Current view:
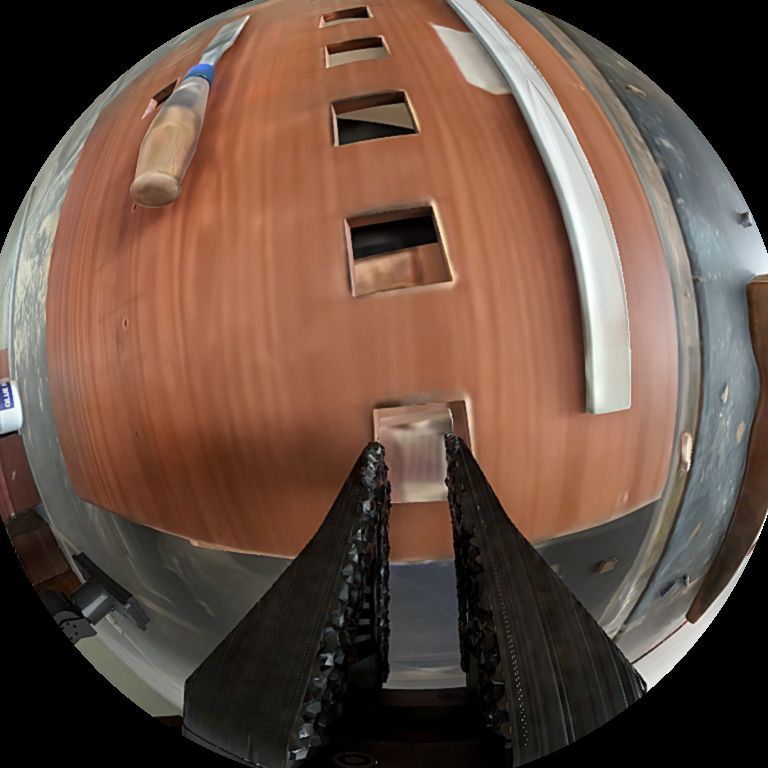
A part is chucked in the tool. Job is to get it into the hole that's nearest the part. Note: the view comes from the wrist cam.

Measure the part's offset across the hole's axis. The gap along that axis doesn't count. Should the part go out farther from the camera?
Yes
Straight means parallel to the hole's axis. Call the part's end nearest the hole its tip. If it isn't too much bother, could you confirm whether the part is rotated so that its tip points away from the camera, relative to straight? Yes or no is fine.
No
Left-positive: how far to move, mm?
-2 mm
